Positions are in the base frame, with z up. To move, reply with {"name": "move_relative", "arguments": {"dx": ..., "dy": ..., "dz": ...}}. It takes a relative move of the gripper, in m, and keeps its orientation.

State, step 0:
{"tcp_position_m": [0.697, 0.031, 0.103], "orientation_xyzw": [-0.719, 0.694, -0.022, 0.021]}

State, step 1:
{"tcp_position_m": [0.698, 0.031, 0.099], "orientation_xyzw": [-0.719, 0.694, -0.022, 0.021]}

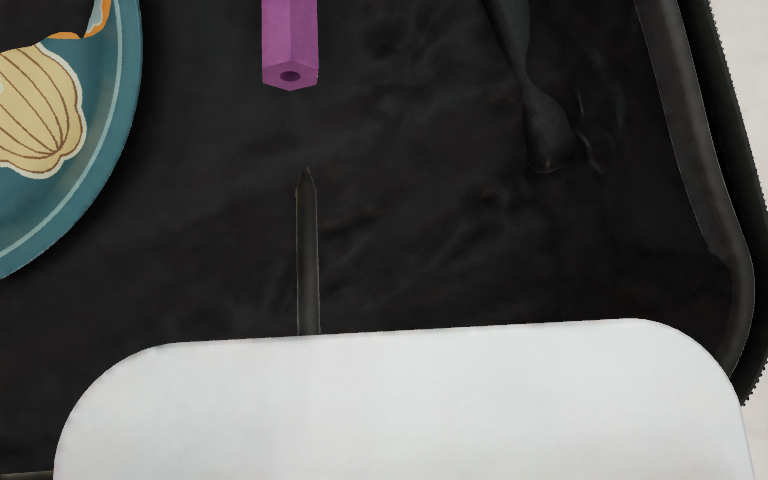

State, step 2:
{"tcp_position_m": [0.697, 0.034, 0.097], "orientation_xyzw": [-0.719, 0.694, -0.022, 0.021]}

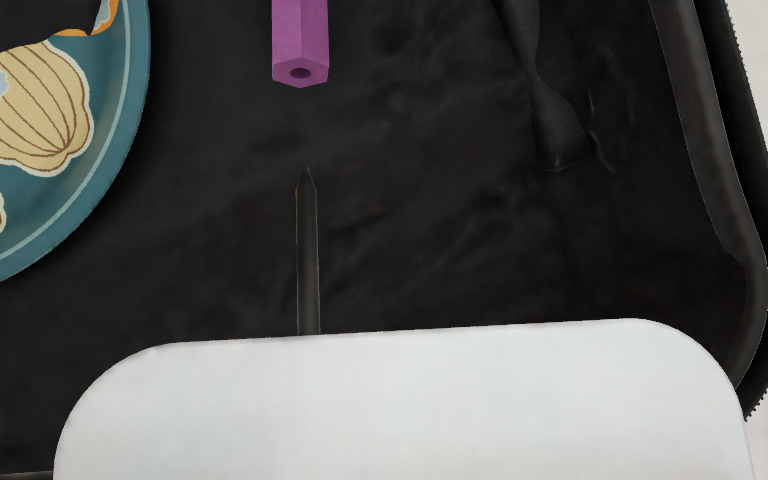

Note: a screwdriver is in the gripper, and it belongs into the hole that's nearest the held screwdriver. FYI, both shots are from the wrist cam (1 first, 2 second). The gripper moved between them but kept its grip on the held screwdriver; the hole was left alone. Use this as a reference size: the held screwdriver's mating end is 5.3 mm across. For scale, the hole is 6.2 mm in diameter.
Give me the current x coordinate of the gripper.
0.697
